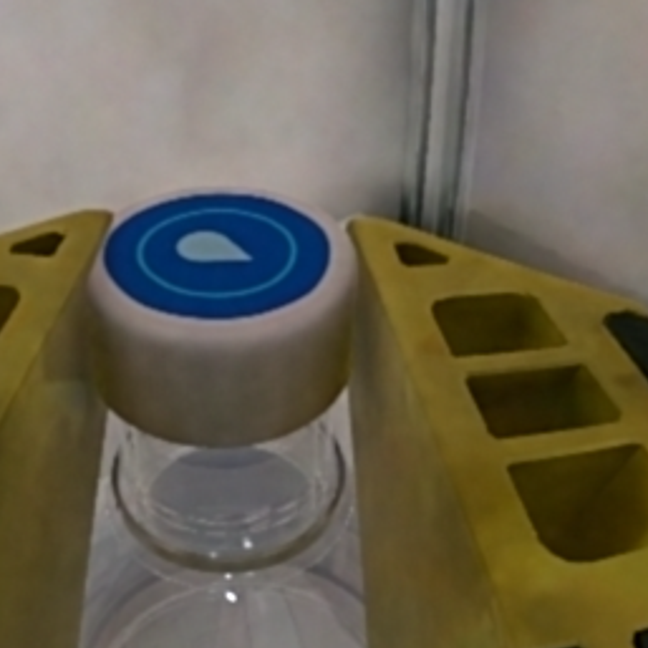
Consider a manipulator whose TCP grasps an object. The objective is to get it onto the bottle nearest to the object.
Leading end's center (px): (220, 353)
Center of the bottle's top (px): (223, 397)
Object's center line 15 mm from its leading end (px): (216, 250)
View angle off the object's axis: 48 degrees
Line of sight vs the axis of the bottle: 44 degrees
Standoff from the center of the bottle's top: 0.0058 m
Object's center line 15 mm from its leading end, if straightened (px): (214, 252)
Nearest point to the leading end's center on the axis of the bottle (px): (221, 363)
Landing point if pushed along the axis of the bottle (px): (222, 387)
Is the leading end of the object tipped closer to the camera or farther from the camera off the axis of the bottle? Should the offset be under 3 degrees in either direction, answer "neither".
neither
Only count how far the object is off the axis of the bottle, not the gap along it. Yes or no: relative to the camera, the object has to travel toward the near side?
Yes
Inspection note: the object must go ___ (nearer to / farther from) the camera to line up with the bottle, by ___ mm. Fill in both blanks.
Nearer to, 1.8 mm
